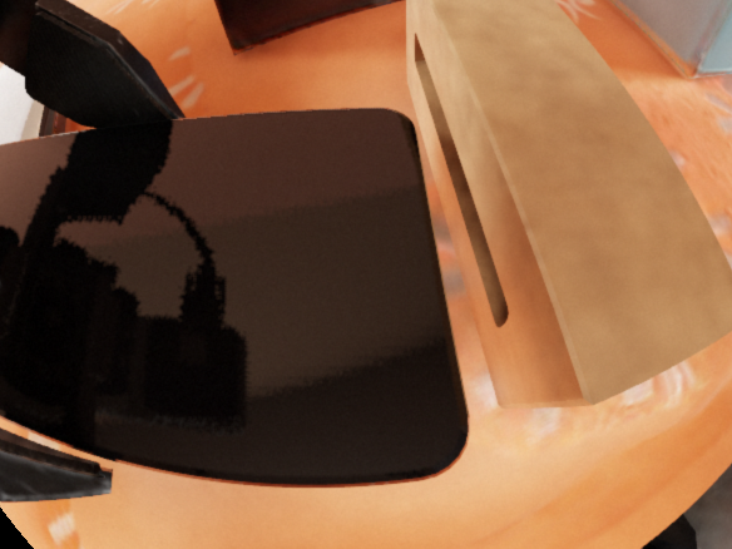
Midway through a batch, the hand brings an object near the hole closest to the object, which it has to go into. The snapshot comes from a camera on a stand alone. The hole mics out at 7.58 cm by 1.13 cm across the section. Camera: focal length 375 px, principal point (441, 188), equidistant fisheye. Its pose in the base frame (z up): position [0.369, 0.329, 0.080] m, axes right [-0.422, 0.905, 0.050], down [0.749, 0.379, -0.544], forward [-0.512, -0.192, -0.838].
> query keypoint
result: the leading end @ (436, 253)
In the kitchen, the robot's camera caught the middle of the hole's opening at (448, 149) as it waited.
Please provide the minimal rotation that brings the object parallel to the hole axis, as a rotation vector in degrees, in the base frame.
[5, 4, 5]

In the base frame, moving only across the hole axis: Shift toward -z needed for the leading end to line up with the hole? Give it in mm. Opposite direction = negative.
1.4

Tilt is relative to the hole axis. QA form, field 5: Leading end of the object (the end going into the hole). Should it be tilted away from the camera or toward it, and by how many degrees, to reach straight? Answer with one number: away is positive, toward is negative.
-2°

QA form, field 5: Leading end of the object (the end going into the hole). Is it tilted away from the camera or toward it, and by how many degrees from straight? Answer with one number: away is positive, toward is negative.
2°

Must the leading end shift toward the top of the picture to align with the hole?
Yes

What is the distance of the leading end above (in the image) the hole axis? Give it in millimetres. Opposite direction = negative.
-19.3

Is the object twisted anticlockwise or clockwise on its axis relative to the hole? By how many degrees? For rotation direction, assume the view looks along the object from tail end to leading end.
Anticlockwise, 6 degrees

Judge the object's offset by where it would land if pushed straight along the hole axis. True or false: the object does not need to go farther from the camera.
False

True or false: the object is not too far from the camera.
True

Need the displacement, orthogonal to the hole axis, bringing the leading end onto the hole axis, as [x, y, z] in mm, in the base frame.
[-18.2, -14.5, -1.4]

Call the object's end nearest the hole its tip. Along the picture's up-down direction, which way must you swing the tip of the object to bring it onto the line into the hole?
Upward

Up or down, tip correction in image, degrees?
Up 7°
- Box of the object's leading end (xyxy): [412, 113, 479, 448]
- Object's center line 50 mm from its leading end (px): (166, 262)
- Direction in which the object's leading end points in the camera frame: [0.98, -0.04, 0.20]
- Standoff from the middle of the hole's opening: 8.1 mm
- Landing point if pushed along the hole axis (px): (481, 244)
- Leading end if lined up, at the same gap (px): (410, 155)
